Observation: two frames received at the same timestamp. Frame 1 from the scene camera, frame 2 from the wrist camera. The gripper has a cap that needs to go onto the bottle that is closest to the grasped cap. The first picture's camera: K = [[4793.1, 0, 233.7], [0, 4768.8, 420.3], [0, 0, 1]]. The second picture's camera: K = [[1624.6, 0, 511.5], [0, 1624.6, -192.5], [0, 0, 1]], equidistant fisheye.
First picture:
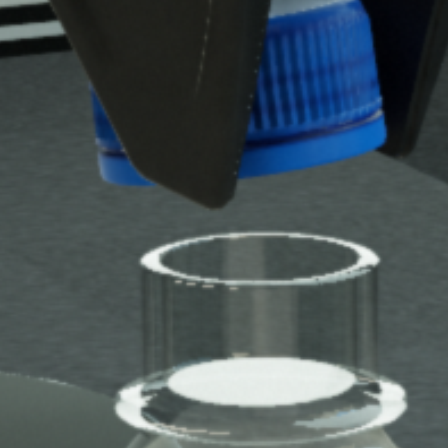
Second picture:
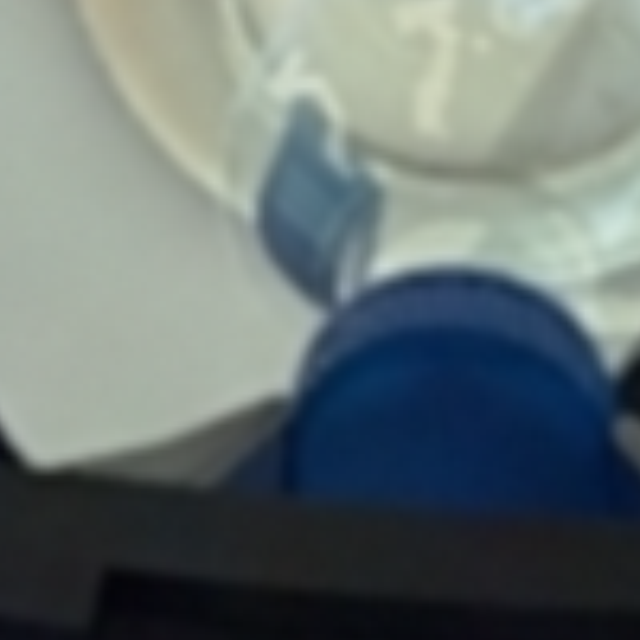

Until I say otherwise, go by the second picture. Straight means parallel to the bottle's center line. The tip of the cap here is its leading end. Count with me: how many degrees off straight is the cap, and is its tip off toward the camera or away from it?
8 degrees, away from the camera.

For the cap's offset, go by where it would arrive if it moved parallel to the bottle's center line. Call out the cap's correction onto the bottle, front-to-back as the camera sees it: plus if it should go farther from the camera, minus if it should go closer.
+2 mm

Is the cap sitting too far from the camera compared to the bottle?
No
